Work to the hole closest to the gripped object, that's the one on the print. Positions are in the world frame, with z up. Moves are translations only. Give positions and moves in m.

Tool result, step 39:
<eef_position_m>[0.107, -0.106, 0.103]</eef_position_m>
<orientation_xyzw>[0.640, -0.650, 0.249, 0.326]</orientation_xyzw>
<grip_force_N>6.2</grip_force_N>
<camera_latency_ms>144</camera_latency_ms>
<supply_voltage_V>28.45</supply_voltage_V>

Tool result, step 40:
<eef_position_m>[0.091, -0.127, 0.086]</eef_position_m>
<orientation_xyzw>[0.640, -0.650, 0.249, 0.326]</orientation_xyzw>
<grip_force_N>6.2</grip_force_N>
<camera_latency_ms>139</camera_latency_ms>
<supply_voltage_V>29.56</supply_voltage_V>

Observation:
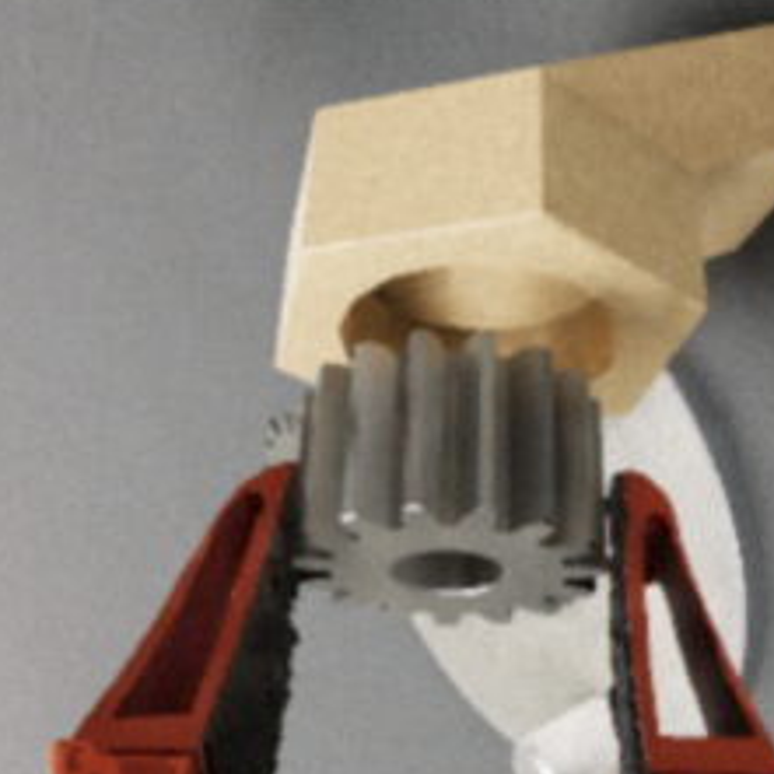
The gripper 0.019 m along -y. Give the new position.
[0.091, -0.146, 0.086]
